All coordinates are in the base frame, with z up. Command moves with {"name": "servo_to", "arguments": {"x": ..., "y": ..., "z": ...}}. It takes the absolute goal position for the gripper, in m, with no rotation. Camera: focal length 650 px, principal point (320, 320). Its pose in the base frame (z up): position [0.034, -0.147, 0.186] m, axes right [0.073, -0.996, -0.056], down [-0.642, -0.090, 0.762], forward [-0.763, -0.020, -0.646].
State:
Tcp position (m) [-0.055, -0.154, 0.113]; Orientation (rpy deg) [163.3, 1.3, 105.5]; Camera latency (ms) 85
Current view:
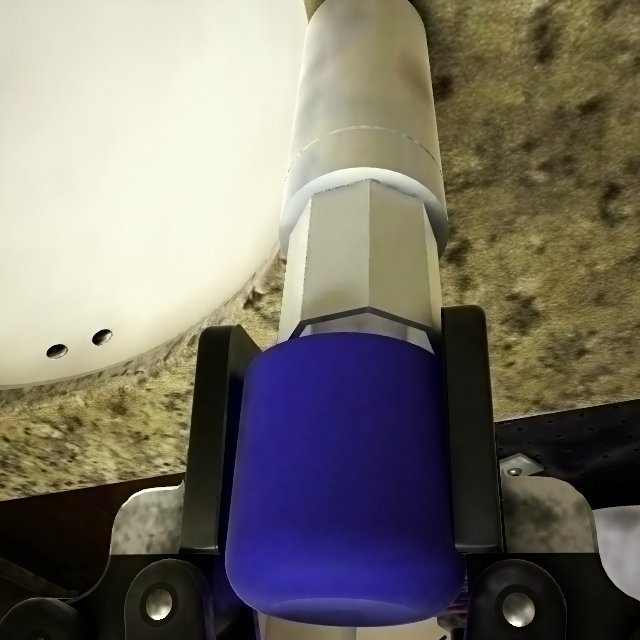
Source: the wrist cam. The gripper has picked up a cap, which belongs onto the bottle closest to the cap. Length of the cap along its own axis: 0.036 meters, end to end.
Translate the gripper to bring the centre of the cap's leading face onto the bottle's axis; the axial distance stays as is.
{"name": "servo_to", "arguments": {"x": -0.053, "y": -0.156, "z": 0.113}}
